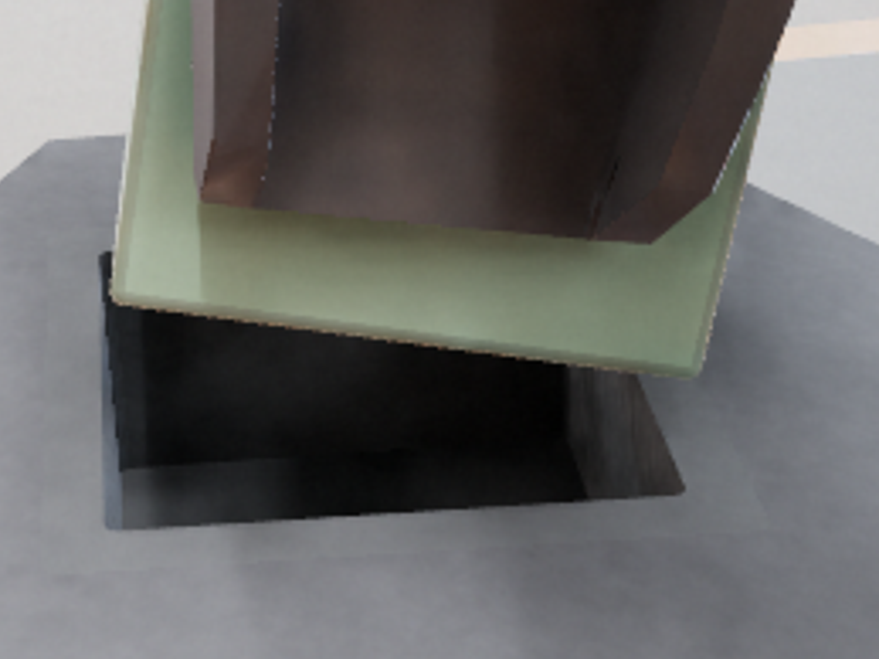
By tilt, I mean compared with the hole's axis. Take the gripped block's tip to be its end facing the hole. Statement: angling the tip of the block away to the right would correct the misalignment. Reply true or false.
true

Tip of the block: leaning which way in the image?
Left

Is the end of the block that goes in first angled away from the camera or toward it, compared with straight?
toward

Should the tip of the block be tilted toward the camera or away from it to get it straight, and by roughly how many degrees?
Away from the camera, 7°

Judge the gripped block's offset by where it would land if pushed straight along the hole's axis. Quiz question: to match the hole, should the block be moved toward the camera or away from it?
Away from it

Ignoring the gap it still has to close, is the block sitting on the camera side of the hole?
Yes

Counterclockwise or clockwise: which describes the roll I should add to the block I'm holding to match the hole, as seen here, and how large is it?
Counterclockwise, 3°.

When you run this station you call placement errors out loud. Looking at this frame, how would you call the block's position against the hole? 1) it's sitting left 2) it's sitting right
2
